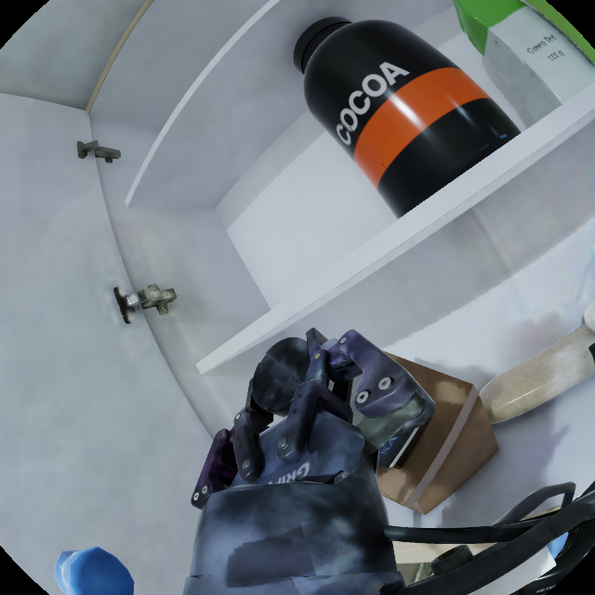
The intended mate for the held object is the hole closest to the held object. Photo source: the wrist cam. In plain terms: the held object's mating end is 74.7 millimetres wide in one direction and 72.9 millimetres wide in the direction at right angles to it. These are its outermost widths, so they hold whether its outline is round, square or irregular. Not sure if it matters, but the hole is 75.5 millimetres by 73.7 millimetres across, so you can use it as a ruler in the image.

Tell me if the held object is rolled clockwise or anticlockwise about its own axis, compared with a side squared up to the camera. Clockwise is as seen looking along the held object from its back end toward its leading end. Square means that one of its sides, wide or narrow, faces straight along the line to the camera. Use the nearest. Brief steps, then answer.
Across its leading end, its midline runs from (368, 451) to (403, 398)
Square to the camera, that would run from (370, 453) to (400, 397)
So it's rolled about 5° clockwise
So: Clockwise

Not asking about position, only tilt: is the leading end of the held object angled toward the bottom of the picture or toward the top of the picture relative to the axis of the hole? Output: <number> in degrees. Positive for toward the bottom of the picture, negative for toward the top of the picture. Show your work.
Leading end at (386, 425)
50 mm back along its center line: (365, 415)
If it were straight, that would be at (364, 418)
The difference has a component of 3.0 px toward the top of the picture
At about 1.02 px/mm, that's 3.0 / 1.02 = 2.9 mm
Its back end leans asin(2.9 / 50) = 3° that way, so its leading end points toward the bottom of the picture
So: 3

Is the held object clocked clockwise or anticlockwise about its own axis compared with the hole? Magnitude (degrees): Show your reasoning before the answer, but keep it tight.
Across its leading end, its midline runs from (368, 451) to (403, 398)
Matched to the hole, that would run from (368, 452) to (402, 398)
So it's rolled about 1° clockwise
So: 1° clockwise

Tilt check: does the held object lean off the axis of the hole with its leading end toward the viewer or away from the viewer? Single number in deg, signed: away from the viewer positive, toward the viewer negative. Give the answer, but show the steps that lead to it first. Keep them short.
Leading end at (386, 425)
50 mm back along its center line: (365, 415)
If it were straight, that would be at (364, 418)
The difference has a component of 0.1 px toward the viewer
At about 0.86 px/mm, that's 0.1 / 0.86 = 0.1 mm
Its back end leans asin(0.1 / 50) = 0° that way
So: 0
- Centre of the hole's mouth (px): (391, 427)
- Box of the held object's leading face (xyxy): [346, 386, 429, 469]
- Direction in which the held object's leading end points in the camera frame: [0.65, 0.56, 0.52]
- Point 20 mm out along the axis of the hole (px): (383, 424)

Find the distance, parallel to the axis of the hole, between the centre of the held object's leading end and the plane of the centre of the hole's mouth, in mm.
Can't tell exactly at this size: probably 0 to 24 mm. A closer look would help.
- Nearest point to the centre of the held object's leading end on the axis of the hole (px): (389, 426)
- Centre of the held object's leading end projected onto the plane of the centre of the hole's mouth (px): (388, 426)
